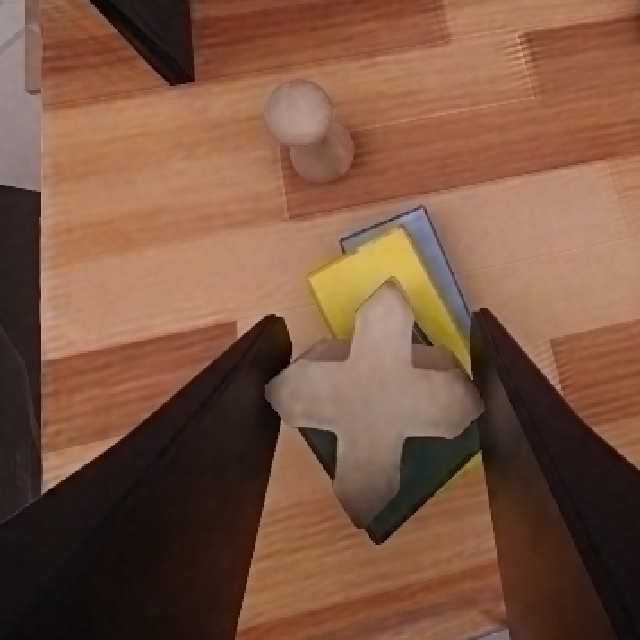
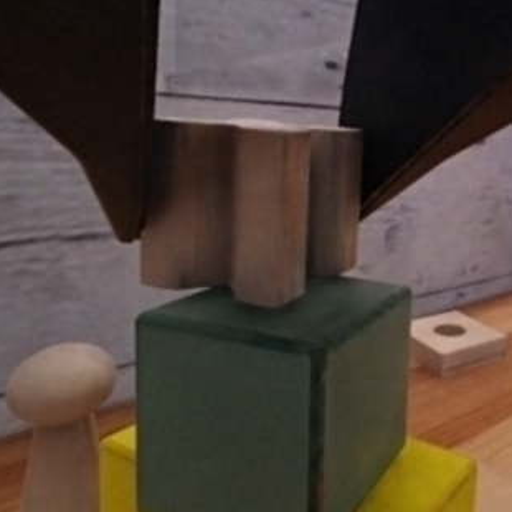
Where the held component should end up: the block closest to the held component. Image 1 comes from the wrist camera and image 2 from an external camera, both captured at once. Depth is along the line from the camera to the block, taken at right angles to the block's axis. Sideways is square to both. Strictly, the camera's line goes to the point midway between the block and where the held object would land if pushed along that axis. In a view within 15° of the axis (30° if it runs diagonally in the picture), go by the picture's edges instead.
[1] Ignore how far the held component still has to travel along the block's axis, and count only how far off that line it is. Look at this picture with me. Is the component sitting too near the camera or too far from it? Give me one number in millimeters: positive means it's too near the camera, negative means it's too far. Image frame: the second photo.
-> -9.3 mm

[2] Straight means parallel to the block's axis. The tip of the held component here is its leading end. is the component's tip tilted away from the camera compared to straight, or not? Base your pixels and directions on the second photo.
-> yes

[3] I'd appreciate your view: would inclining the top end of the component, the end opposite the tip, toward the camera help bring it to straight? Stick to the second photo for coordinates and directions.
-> No

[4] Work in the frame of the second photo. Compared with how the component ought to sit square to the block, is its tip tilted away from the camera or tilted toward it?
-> Away from the camera

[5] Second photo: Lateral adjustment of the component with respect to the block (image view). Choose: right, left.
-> Right
